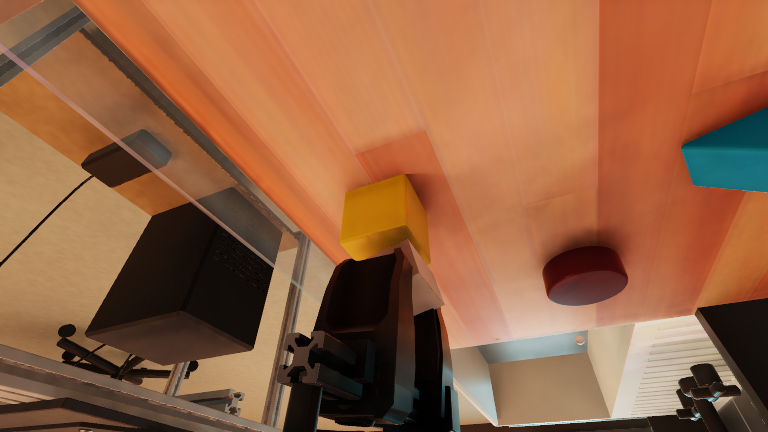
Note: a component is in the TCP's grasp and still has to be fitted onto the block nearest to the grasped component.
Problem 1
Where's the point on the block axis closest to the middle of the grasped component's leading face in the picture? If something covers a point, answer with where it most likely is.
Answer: (386, 277)
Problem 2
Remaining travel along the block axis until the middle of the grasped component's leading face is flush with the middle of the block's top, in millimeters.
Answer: 11 mm
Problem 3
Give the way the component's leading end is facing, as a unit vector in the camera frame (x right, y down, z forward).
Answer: [-0.22, -0.72, 0.66]
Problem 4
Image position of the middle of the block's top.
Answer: (386, 254)
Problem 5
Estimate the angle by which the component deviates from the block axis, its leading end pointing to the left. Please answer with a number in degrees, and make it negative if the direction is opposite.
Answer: 13
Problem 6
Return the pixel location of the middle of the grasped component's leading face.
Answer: (387, 273)
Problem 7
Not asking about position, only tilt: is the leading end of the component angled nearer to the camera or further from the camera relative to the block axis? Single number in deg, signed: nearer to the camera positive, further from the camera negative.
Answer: -2
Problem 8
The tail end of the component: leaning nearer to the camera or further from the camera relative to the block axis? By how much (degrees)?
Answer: Nearer, 2 degrees
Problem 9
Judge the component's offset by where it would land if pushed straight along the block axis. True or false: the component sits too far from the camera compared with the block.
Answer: False
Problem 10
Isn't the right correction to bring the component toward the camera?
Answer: No
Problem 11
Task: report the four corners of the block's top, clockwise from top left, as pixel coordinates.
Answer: (337, 243), (406, 224), (432, 265), (369, 279)
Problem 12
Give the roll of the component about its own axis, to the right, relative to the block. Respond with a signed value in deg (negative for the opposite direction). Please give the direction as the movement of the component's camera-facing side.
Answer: -1
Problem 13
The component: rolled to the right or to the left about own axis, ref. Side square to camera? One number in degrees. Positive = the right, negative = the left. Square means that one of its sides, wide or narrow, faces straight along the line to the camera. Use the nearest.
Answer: -16
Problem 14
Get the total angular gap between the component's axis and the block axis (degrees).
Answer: 14 degrees
